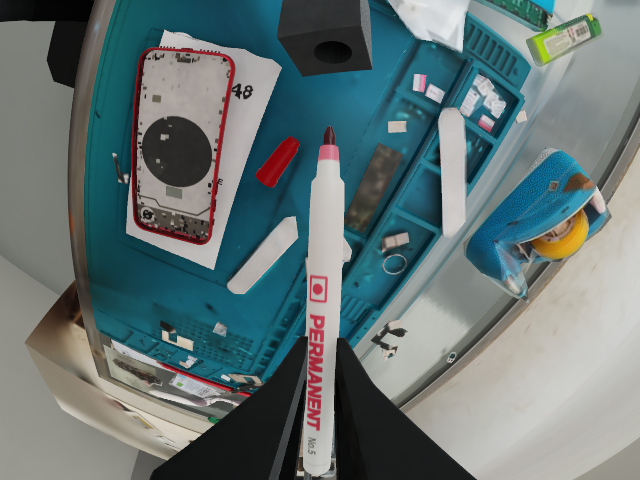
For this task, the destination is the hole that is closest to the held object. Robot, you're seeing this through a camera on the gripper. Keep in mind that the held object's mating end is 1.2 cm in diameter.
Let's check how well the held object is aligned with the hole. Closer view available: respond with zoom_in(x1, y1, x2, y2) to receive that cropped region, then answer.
zoom_in(220, 0, 450, 230)
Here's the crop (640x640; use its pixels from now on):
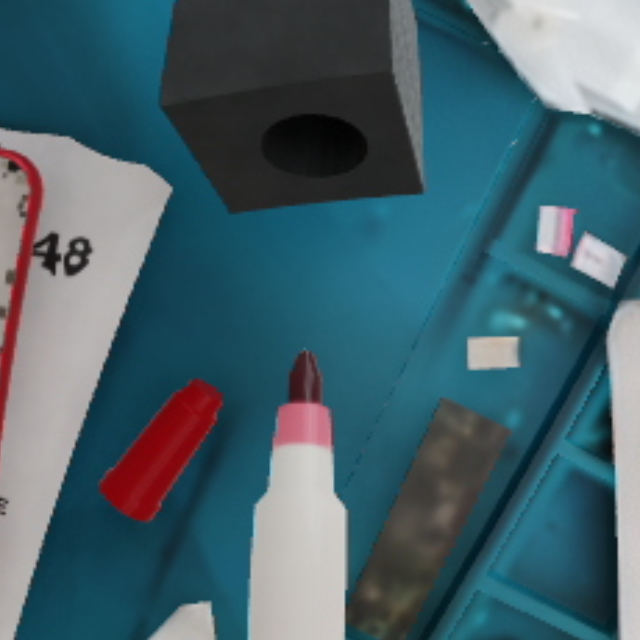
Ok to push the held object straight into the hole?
Not yet. Swing the held object's rear end 4° toward the viewer, pivoting on its leading end. Then guide it straight in.
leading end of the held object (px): x=305, y=349
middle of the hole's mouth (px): x=314, y=147
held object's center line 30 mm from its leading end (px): x=298, y=572
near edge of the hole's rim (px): x=315, y=114
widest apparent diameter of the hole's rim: 108 px
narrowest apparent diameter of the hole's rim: 63 px
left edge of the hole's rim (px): x=260, y=145
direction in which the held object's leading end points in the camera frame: [0.04, -1.00, -0.02]
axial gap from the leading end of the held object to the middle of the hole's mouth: 35 mm
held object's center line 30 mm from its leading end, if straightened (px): x=296, y=570
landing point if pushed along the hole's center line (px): x=312, y=146
